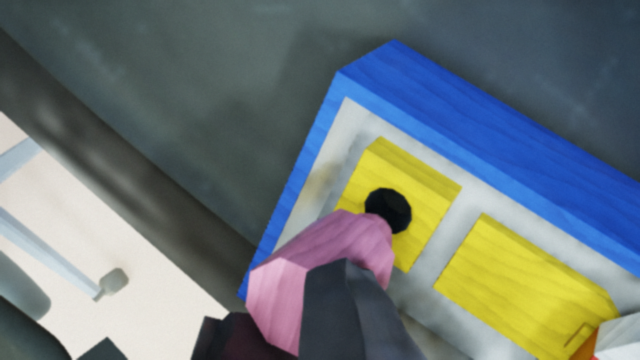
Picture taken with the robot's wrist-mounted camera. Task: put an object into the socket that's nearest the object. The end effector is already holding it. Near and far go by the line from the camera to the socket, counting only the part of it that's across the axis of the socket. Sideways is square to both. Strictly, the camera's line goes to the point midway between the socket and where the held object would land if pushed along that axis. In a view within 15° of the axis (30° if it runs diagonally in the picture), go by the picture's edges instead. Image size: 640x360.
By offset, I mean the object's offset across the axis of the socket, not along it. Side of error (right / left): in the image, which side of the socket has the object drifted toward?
Right
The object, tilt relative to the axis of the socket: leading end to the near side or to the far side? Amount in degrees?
1.3° to the far side
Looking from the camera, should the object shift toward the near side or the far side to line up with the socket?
Far side
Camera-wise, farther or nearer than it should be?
Nearer
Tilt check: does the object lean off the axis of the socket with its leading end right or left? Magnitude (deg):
2.9° right
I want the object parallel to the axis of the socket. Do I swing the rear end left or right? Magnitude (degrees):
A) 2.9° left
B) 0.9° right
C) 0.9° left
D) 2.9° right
D
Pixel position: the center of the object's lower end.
(374,231)
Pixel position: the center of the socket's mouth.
(386,212)
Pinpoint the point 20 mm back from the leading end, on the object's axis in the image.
(328,274)
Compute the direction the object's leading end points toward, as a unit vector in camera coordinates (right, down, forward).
[0.47, -0.32, 0.82]
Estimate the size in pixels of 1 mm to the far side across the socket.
3.8
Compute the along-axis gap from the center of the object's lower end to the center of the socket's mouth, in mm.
16.1
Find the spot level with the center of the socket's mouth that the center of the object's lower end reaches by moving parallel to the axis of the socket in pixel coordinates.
(401,199)
